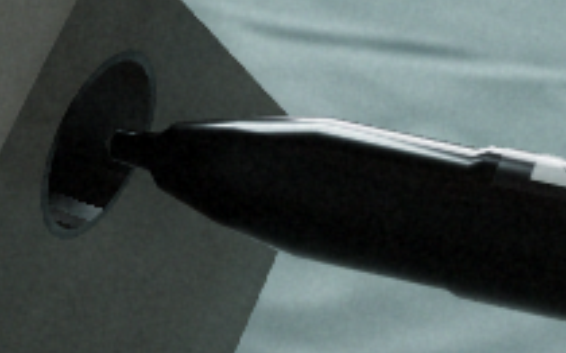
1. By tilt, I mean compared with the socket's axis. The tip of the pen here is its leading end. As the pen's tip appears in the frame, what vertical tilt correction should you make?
Tip tilted up
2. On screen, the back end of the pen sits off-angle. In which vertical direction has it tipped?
Up
